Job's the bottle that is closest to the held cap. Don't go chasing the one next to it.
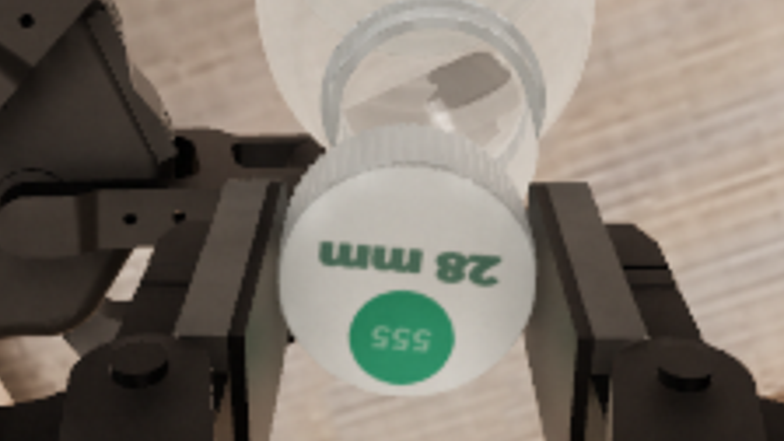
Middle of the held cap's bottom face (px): (406, 238)
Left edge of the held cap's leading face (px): (283, 244)
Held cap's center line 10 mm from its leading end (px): (407, 272)
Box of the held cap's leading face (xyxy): [284, 122, 528, 347]
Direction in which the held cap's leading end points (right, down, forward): [0.00, -0.30, 0.95]
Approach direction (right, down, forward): [0.00, -0.43, 0.91]
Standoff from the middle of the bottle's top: 7.4 mm
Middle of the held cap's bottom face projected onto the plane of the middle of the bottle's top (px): (405, 209)
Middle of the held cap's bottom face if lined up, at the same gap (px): (438, 184)
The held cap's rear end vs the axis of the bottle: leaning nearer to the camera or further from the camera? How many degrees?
Nearer, 8 degrees
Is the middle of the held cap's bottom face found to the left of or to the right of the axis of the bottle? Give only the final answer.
Left
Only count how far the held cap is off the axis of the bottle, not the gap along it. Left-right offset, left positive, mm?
4.4 mm
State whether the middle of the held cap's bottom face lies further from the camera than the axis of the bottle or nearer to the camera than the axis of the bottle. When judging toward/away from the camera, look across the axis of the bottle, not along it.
Further
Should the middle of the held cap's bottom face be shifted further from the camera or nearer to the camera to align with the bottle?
Nearer
